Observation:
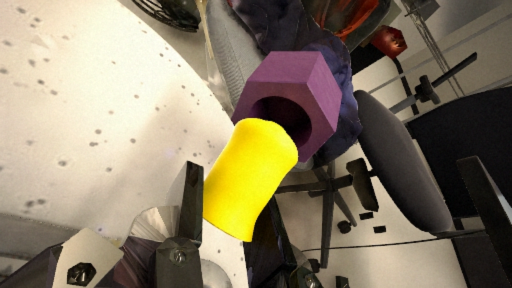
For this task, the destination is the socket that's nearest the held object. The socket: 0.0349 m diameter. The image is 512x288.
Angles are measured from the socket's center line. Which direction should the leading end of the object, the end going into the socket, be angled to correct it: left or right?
left

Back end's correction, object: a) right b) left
a

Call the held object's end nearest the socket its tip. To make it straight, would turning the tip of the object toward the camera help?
No

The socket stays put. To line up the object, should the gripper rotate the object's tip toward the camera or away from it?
Rotate the tip 33° away from the camera.

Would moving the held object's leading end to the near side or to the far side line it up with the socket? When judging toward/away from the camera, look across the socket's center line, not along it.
Far side

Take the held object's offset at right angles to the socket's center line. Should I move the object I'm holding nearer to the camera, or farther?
I should move it farther.
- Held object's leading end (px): x=277, y=126
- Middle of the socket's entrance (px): x=278, y=125
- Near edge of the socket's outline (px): x=290, y=99
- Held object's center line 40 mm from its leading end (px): x=230, y=199
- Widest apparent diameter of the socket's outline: 66 px
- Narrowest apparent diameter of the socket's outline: 51 px
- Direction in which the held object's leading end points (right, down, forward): [0.53, -0.82, 0.19]
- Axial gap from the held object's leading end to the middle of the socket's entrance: 11 mm
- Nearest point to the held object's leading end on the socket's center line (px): x=272, y=138
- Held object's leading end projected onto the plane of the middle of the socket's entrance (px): x=283, y=113
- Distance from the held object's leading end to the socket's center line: 8 mm
